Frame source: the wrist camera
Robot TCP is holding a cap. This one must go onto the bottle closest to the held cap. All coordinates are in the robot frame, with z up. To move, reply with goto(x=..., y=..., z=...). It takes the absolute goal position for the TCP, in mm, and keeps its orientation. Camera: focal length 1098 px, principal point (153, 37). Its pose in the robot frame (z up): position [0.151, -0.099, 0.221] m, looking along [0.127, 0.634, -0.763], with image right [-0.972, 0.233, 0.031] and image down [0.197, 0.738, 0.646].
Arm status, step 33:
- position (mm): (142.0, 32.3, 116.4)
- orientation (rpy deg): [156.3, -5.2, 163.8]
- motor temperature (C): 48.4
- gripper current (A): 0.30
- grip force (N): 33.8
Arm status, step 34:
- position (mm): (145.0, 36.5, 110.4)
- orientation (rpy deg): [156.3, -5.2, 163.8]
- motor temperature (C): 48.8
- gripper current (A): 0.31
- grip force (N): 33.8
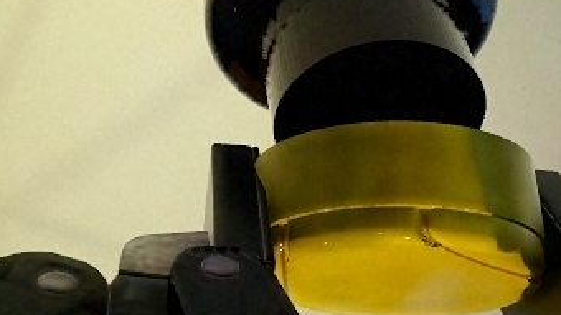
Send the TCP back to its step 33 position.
goto(x=142.0, y=32.3, z=116.4)
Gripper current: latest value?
0.31 A
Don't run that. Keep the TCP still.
goto(x=145.0, y=36.5, z=110.4)
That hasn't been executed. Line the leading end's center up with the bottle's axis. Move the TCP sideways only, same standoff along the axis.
goto(x=144.6, y=36.3, z=110.4)
